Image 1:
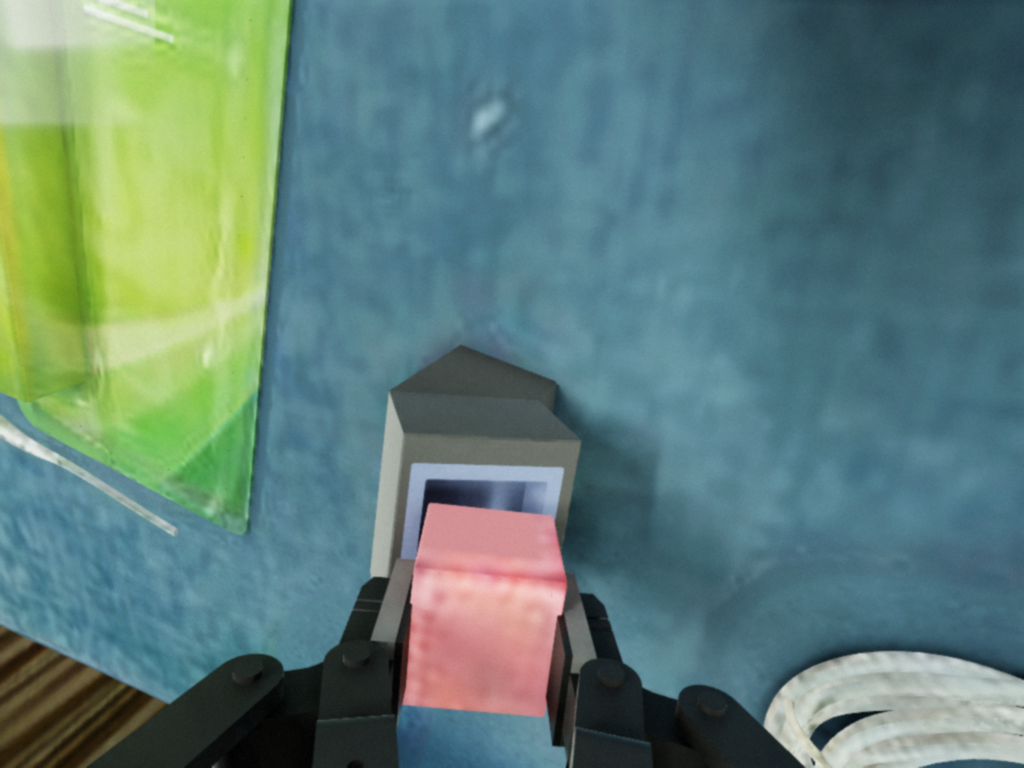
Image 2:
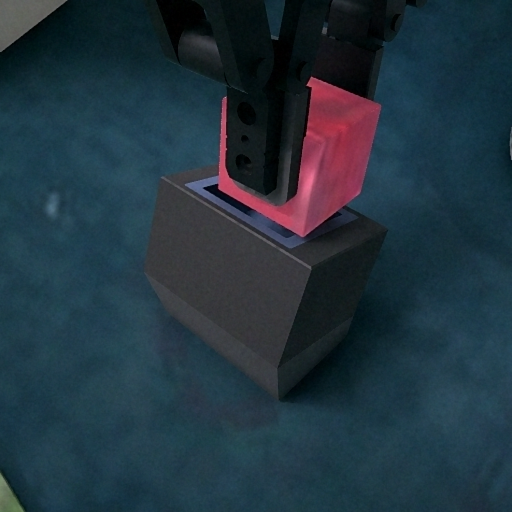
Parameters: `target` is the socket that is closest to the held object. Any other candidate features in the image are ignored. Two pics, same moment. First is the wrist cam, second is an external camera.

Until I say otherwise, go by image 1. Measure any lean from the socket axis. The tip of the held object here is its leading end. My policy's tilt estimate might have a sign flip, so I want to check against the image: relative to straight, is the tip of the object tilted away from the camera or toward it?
The tip is tilted away from the camera.
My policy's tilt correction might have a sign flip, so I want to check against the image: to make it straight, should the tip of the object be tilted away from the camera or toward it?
The tip should be tilted toward the camera.
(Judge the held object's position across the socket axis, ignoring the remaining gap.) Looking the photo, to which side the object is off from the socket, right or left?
Left
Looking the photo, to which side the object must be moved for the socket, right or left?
Right
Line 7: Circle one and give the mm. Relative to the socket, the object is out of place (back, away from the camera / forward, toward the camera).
Back, away from the camera, 4.4 mm
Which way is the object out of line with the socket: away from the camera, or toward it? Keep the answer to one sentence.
It is out of line away from the camera.
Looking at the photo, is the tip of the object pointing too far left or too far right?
It's pointing too far right.
